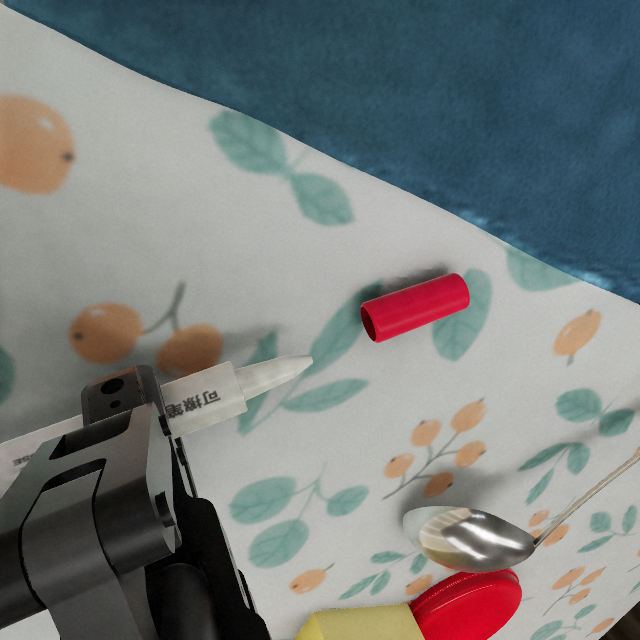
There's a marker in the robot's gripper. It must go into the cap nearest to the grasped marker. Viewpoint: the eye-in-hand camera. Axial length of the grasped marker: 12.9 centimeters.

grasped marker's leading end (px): (311, 358)
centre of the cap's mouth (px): (368, 323)
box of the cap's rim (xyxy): [360, 306, 375, 341]
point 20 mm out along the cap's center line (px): (316, 342)
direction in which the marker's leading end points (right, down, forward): [0.92, -0.33, 0.22]
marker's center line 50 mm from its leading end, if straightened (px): (168, 411)
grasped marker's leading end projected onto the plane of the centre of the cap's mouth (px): (377, 334)

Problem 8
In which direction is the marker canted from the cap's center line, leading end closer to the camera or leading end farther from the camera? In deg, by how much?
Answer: farther, 3°

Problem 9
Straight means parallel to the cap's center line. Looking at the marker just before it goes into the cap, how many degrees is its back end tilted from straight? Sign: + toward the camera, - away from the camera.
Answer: +3°

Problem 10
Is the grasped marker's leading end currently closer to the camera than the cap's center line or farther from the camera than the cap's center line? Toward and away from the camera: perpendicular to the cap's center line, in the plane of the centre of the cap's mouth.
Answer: closer
